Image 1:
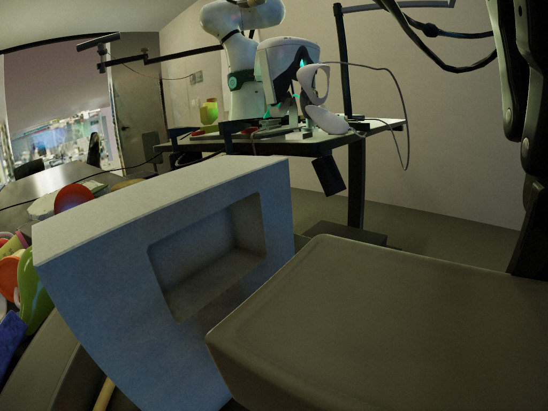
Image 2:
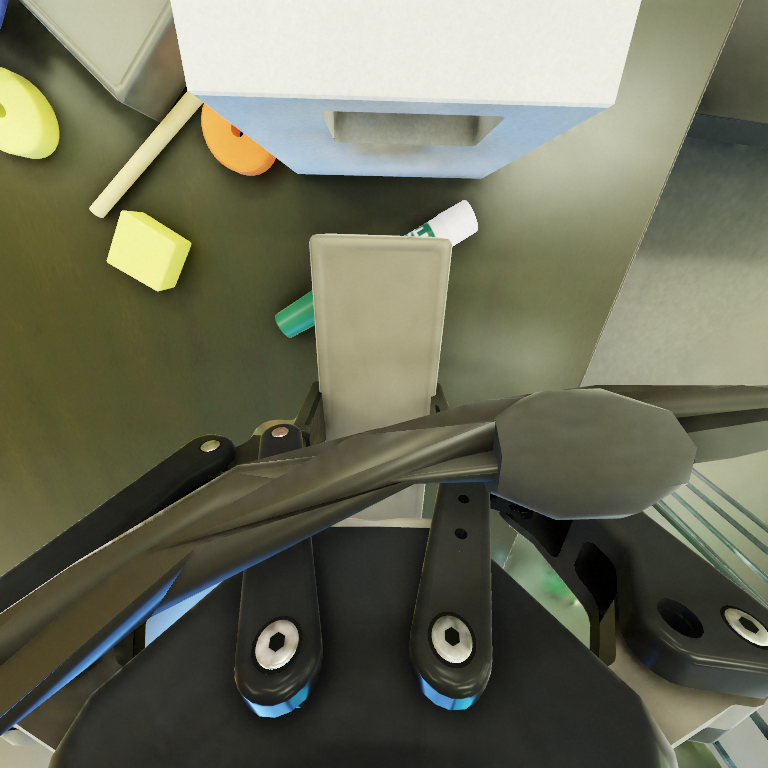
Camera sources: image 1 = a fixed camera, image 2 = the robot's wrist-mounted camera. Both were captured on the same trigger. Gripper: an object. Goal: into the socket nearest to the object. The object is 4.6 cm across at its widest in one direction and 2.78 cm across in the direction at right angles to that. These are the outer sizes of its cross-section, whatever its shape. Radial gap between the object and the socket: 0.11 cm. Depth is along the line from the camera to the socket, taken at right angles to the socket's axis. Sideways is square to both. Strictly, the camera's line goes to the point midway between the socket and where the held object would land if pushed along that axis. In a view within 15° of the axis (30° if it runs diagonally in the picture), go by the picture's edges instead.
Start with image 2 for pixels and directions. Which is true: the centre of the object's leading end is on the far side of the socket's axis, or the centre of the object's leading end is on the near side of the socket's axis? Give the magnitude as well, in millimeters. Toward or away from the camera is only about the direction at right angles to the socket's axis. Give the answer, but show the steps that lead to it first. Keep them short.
Image 2: leading end at (381, 235), socket at (409, 131)
Image 1: leading end at (276, 312), socket at (219, 254)
Let g be the gap along the axis, d the offset away from image 2's camera, and s the offset to the right in image 2
s ≈ -8.0 mm
In image 2 it looks 28.9 mm out along the axis: 0.97 g + 0.24 d + 0.01 s = 28.9
In image 1 it looks 9.2 mm across the axis (down is positive): 0.68 d - 0.73 s = 9.2
Solving: g = 28.7 mm, d = 4.9 mm
Answer: far side, 4.9 mm

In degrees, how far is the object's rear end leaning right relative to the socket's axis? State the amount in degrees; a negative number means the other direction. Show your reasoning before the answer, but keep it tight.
Leading end at (381, 235)
50 mm back along its center line: (378, 366)
If it were straight, that would be at (379, 366)
The difference has a component of 1.0 px left
At about 2.36 px/mm, that's 1.0 / 2.36 = 0.4 mm
Its rear end leans asin(0.4 / 50) = 0° that way
Answer: 0

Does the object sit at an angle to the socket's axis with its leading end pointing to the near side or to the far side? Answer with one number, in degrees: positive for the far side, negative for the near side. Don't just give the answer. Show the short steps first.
Leading end at (381, 235)
50 mm back along its center line: (378, 366)
If it were straight, that would be at (379, 366)
The difference has a component of 0.6 px to the far side
At about 0.89 px/mm, that's 0.6 / 0.89 = 0.7 mm
Its rear end leans asin(0.7 / 50) = 1° that way, so its leading end points to the near side
Answer: -1

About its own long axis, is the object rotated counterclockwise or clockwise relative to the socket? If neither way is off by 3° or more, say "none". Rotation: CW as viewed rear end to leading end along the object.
none
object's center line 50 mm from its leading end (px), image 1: (466, 375)
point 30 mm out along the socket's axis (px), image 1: (296, 283)
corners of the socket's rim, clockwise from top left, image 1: (144, 247), (259, 190), (267, 257), (177, 326)
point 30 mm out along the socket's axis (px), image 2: (404, 240)
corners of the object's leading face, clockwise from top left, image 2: (308, 234), (324, 233), (439, 237), (453, 238)
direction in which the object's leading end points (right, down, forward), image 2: [0.03, -0.90, -0.44]
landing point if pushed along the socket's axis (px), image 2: (383, 135)
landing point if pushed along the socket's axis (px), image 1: (206, 278)

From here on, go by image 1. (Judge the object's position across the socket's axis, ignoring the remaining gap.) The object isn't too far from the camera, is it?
No, it isn't.

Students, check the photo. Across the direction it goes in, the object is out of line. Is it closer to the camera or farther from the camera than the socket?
Closer

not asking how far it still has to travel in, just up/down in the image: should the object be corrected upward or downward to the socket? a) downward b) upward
b

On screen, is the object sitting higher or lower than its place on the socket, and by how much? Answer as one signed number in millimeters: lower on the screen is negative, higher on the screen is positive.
-9.3 mm
